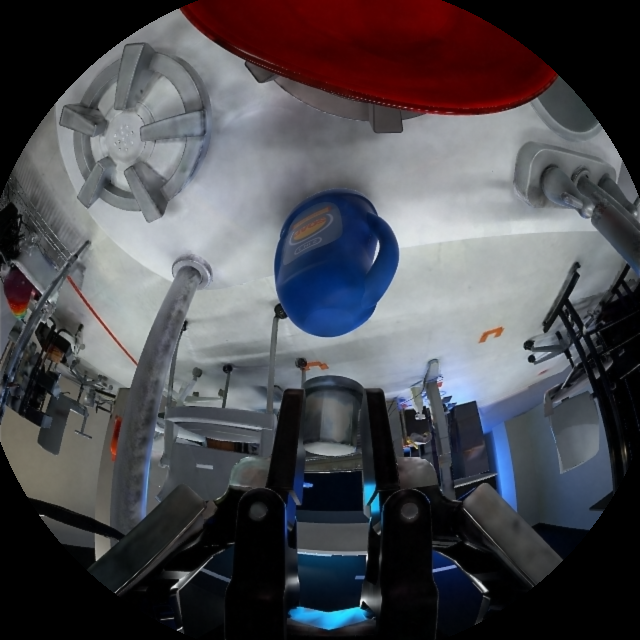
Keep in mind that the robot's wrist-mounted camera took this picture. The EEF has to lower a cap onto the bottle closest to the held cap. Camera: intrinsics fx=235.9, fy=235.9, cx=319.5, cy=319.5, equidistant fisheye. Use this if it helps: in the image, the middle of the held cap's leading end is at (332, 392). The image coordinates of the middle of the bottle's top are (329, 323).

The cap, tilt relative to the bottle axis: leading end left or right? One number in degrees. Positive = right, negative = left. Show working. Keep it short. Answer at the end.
Leading end at (332, 392)
20 mm back along its center line: (329, 439)
If it were straight, that would be at (334, 441)
The difference has a component of 4.9 px left
At about 2.77 px/mm, that's 4.9 / 2.77 = 1.8 mm
Its tail end leans asin(1.8 / 20) = 5° that way, so its leading end points right
So: 5

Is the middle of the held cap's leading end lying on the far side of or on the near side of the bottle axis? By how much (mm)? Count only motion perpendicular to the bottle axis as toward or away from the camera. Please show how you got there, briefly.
Leading end at (332, 392), bottle at (329, 323)
Gap along the axis ≈ 33.1 mm
Pushed straight on, it lands at (330, 325)
Its miss has a component of 2.1 px to the far side
Scale that way ≈ 1.27 px/mm
Offset = 2.1 / 1.27 = 1.7 mm
So: 1.7 mm to the far side

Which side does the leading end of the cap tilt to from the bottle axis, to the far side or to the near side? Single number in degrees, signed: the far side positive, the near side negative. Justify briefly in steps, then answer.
If it were straight, the cap would be seen about 70° from end-on
It's seen about 60° from end-on
Its tail end leans 70 - 60 = 10° to the near side, so its leading end points to the far side
So: 10

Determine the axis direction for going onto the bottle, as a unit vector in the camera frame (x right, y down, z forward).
[-0.01, -0.79, 0.61]

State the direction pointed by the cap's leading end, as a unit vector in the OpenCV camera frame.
[0.09, -0.68, 0.73]

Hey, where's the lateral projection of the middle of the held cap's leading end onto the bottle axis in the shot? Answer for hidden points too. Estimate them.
(332, 391)
